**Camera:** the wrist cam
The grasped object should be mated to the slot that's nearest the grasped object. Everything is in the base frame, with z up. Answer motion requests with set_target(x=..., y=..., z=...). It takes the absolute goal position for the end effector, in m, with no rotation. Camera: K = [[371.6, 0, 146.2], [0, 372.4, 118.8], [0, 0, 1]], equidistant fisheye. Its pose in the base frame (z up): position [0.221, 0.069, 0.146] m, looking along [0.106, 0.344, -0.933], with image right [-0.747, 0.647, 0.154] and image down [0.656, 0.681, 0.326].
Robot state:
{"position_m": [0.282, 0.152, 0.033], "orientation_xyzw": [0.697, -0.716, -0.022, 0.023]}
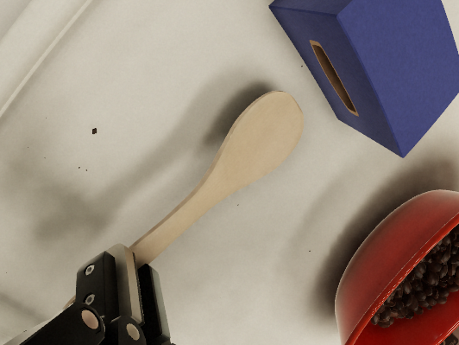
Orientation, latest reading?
[0.697, -0.716, -0.022, 0.023]
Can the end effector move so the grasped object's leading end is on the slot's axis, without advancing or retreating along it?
set_target(x=0.282, y=0.153, z=0.038)
